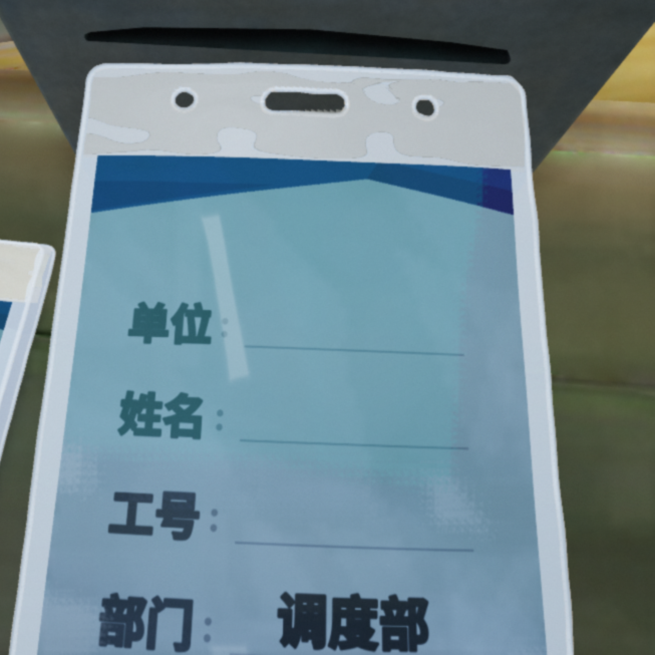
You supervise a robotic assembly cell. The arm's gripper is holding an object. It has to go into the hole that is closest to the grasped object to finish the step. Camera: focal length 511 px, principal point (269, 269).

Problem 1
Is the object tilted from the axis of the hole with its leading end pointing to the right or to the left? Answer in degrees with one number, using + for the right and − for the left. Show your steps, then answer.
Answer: Leading end at (305, 68)
50 mm back along its center line: (298, 367)
If it were straight, that would be at (289, 356)
The difference has a component of 11.2 px to the right
At about 7.23 px/mm, that's 11.2 / 7.23 = 1.5 mm
Its tail end leans asin(1.5 / 50) = 2° that way, so its leading end points to the left
=> -2
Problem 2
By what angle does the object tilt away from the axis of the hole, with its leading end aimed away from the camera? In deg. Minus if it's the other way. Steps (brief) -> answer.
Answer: If it were straight, the object would be seen about 44° from end-on
It's seen about 55° from end-on
Its tail end leans 55 - 44 = 11° further from the camera, so its leading end points nearer to the camera
=> -11
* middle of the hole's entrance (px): (295, 40)
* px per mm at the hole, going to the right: 5.7
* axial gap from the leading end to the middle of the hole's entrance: 6.4 mm
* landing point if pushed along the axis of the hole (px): (307, 40)
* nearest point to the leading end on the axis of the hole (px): (293, 68)
